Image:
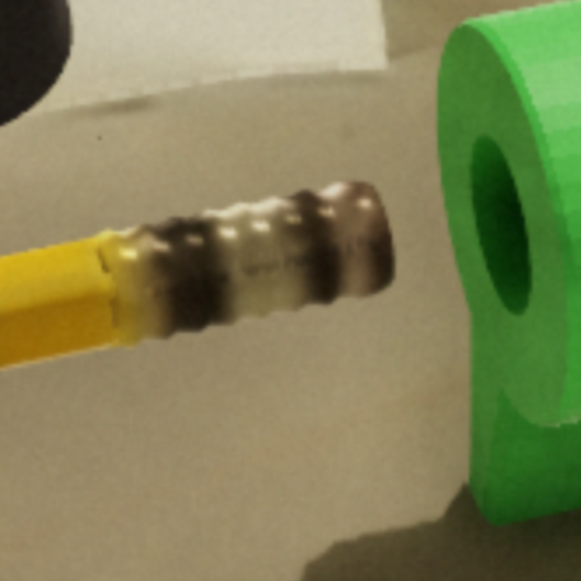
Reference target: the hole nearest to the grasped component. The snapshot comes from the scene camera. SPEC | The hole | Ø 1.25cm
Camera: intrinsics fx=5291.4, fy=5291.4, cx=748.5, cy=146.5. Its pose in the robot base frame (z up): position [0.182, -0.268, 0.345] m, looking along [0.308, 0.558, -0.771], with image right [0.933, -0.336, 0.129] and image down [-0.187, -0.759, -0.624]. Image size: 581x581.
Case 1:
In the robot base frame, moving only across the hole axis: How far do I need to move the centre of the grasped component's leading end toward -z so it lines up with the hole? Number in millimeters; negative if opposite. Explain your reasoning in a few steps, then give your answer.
Move toward the bottom of the picture ≈ 1.0 mm, along [0.00, -0.81, -0.58]
Move away from the viewer ≈ 1.1 mm, along [0.00, 0.58, -0.81]
z: 1.0 × -0.58 + 1.1 × -0.81 = -1.5 mm
=> 1.5

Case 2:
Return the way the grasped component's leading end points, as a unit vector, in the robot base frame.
[1.00, 0.01, 0.01]

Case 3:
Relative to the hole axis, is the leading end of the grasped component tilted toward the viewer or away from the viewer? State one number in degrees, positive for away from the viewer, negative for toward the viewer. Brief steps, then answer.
If it were straight, the grasped component would be seen about 76° from end-on
It's seen about 76° from end-on
Its rear end leans 76 - 76 = 0°
=> 0

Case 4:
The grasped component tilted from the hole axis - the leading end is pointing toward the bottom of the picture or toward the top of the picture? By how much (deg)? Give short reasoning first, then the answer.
Leading end at (378, 234)
20 mm back along its center line: (86, 296)
If it were straight, that would be at (85, 293)
The difference has a component of 3.0 px toward the bottom of the picture
At about 15.33 px/mm, that's 3.0 / 15.33 = 0.2 mm
Its rear end leans asin(0.2 / 20) = 1° that way, so its leading end points toward the top of the picture
=> 1 degree up

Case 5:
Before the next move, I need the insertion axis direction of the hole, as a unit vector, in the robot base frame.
[1.00, 0.00, 0.00]

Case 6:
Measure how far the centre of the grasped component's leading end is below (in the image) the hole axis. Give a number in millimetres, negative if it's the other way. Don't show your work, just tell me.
-1.0

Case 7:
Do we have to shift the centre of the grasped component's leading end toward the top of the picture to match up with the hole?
No

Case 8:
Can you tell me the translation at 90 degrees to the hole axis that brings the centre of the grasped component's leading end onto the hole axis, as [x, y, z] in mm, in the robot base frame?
[0.0, -0.1, -1.5]
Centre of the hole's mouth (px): (500, 225)
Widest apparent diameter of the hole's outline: 187 px
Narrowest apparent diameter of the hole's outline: 49 px
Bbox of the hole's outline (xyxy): [470, 133, 530, 316]
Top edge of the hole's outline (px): (481, 133)
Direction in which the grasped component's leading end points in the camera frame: [0.93, -0.20, 0.31]
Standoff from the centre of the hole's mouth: 8.7 mm
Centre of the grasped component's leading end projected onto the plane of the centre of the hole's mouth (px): (501, 209)
